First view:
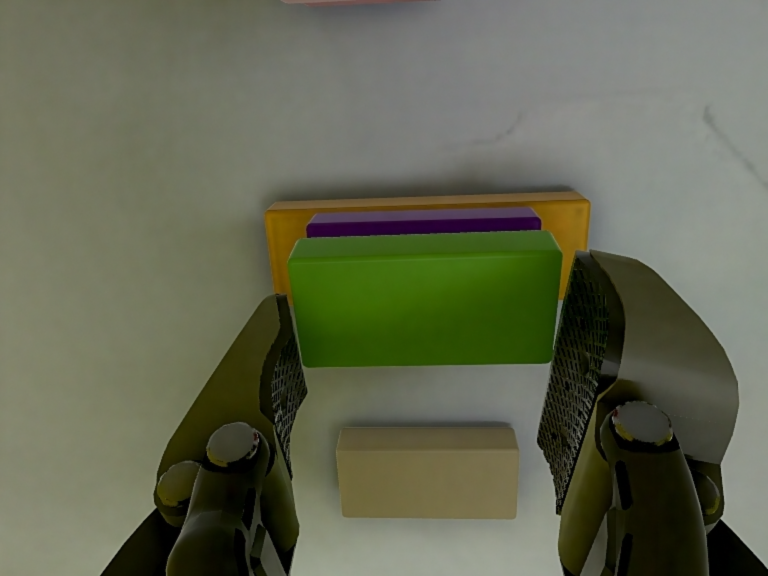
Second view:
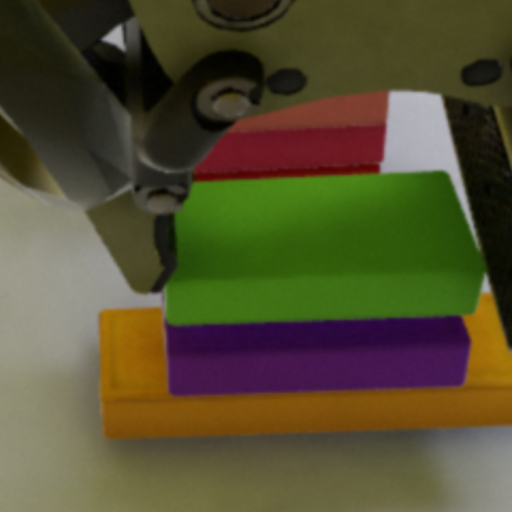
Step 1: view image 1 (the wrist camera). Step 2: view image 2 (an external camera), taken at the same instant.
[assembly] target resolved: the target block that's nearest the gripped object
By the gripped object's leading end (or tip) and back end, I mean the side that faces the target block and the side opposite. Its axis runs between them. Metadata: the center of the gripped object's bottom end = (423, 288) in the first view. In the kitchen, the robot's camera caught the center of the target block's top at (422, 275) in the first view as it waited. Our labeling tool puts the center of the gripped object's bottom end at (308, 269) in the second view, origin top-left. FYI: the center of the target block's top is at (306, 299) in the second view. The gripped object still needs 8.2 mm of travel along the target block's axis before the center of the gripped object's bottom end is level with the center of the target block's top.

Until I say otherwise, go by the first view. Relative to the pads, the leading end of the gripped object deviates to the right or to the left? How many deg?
0°
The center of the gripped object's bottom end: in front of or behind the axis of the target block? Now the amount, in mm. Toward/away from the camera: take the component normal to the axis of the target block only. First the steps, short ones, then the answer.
The first view: leading end at (423, 288), target block at (422, 275)
The second view: leading end at (308, 269), target block at (306, 299)
Let g be the gap along the axis, d the offset away from the first view's camera, and s the offset to the right in the first view
s ≈ 0.0 mm
In the first view it looks 3.0 mm out along the axis: 0.34 g + 0.94 d = 3.0
In the second view it looks 6.2 mm out along the axis: 0.77 g - 0.63 d + 0.11 s = 6.2
Solving: g = 8.2 mm, d = 0.2 mm
=> 0.2 mm behind
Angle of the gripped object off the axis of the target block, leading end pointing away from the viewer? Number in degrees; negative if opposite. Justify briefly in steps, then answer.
Leading end at (423, 288)
10 mm back along its center line: (423, 308)
If it were straight, that would be at (423, 303)
The difference has a component of 4.8 px away from the viewer
At about 3.99 px/mm, that's 4.8 / 3.99 = 1.2 mm
Its back end leans asin(1.2 / 10) = 7° that way, so its leading end points toward the viewer
=> -7
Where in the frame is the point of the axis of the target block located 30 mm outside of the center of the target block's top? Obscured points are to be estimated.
(423, 325)
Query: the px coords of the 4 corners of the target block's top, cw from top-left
(303, 223), (544, 216), (537, 326), (313, 329)
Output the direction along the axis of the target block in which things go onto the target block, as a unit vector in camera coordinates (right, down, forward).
[0.06, -0.37, 0.93]
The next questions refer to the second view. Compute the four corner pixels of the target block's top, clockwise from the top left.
(158, 261), (436, 248), (475, 342), (165, 353)
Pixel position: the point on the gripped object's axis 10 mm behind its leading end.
(311, 233)
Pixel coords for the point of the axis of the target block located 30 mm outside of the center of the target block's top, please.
(312, 180)
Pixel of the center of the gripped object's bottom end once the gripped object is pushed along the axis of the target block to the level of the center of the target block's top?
(307, 299)
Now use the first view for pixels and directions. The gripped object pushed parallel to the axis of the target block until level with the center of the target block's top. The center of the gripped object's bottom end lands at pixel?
(423, 276)
